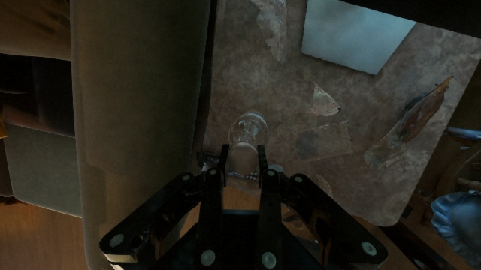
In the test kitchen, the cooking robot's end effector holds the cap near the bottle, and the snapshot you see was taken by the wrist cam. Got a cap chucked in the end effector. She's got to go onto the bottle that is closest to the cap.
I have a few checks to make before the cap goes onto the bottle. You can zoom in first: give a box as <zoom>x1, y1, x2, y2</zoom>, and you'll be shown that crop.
<zoom>200, 100, 300, 200</zoom>
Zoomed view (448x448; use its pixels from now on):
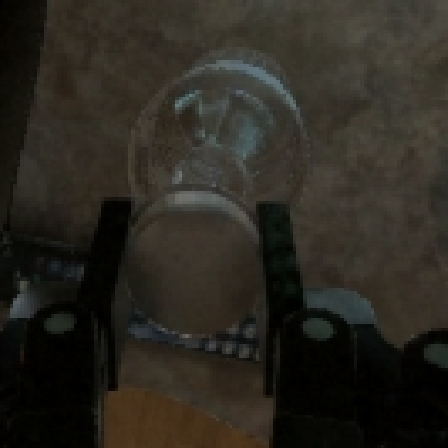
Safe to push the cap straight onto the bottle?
Not yet. Move the cap 0.0044 m to the far side. Then guide it straight on.
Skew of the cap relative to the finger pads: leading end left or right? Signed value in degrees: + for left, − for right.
-4
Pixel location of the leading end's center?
(195, 249)
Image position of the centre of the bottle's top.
(210, 192)
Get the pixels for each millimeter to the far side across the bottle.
3.2
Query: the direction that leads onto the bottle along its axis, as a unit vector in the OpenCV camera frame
[0.10, -0.22, 0.97]
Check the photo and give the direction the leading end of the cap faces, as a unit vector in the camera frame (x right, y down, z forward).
[0.10, -0.20, 0.97]
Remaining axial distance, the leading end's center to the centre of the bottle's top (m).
Hard to tell from this far: roughly 0.0540 to 0.0770 m. A closer look would help.
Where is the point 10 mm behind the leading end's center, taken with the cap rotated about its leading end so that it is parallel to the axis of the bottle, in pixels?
(191, 266)
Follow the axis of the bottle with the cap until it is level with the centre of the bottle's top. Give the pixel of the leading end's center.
(213, 178)
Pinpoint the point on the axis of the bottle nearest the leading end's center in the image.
(191, 267)
